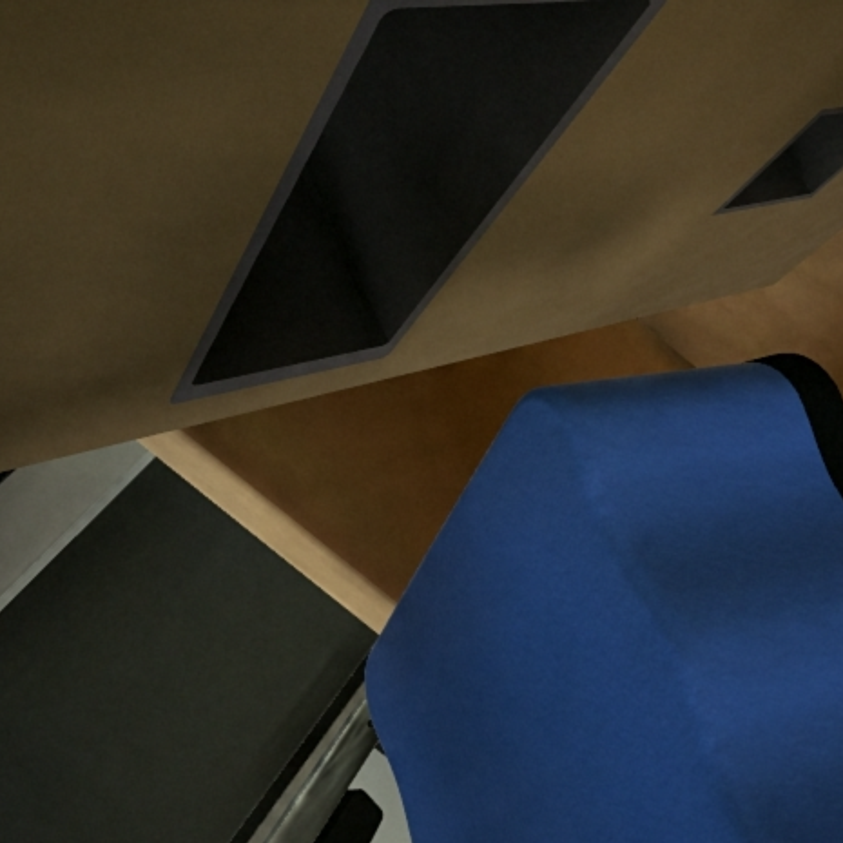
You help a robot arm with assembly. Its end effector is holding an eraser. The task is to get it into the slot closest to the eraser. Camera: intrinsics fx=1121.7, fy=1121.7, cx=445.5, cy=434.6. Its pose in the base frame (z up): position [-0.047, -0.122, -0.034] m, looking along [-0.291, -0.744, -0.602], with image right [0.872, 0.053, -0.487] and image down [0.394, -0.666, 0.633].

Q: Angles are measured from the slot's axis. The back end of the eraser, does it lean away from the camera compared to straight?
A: No
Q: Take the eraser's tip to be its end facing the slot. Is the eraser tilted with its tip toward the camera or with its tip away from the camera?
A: It's tilted 14° with its tip away from the camera.
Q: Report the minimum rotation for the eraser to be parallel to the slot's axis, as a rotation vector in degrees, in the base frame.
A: [9, 8, -8]
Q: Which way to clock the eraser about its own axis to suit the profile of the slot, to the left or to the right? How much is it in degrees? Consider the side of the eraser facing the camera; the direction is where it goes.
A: 4° right
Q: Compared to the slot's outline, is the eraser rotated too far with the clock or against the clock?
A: against
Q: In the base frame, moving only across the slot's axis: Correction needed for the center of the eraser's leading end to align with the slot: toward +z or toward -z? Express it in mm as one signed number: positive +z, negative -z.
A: 0.5
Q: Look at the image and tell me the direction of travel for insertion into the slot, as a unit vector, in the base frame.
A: [-0.78, 0.37, -0.50]
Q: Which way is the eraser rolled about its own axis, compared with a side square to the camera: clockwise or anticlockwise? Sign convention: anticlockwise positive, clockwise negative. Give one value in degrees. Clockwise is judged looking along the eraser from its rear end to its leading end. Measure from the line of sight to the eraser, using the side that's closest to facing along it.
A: -32
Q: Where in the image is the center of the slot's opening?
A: (387, 222)
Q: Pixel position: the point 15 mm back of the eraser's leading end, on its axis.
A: (608, 682)
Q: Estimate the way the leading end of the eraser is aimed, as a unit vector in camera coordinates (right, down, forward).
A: [-0.33, -0.82, 0.47]
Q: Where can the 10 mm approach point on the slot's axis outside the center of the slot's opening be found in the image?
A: (432, 313)
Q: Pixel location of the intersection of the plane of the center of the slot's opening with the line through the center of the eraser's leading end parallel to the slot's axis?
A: (391, 222)
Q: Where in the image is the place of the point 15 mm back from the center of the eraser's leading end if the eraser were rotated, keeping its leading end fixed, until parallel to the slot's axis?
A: (619, 682)
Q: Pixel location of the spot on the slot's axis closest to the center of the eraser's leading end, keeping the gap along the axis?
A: (535, 522)
